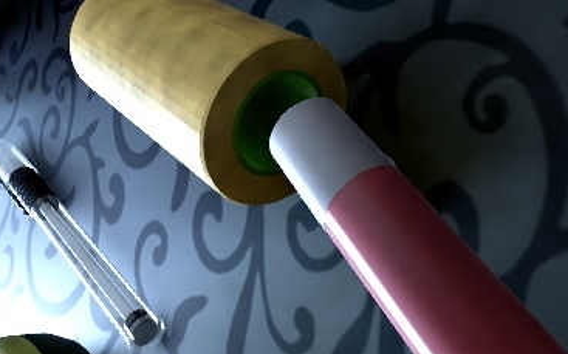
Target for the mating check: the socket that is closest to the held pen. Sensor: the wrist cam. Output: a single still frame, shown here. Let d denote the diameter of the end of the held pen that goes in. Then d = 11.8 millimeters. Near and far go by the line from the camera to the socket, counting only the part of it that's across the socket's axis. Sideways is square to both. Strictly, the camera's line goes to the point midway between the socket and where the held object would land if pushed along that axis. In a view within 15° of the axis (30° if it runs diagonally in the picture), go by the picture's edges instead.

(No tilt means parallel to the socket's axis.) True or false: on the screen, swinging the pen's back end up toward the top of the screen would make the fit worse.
False
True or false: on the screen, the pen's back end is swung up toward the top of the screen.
False
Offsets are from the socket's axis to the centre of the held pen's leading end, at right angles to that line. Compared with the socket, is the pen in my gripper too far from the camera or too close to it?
It's too close to the camera.
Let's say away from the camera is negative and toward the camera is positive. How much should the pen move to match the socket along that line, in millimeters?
-6 mm
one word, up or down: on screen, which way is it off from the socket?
up
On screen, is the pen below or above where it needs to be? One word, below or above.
above
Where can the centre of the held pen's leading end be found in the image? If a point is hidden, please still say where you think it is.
x=302, y=127
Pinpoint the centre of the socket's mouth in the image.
x=280, y=123
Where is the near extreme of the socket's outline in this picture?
x=247, y=103
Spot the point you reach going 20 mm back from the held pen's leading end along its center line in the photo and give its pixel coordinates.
x=384, y=227
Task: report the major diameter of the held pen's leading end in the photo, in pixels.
82 px
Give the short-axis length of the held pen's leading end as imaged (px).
54 px
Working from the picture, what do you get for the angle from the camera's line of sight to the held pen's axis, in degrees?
48 deg
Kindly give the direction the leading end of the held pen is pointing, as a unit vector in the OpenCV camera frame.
[-0.51, -0.45, 0.73]
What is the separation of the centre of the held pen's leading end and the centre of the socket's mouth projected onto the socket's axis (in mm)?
10 mm
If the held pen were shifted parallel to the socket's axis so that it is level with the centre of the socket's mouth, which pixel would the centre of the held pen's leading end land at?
x=260, y=103
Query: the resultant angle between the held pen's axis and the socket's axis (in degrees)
15 deg
